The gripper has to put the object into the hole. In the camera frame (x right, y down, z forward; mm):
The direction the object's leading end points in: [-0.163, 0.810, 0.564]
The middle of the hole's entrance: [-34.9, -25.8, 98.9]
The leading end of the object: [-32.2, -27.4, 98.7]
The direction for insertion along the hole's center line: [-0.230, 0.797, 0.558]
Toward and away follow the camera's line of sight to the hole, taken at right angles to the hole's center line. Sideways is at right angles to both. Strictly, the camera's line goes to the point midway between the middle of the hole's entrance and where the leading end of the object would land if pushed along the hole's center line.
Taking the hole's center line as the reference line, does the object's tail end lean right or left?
left
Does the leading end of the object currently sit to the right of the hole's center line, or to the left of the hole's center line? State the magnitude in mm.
right, 2 mm
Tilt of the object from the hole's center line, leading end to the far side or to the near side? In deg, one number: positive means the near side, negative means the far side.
1
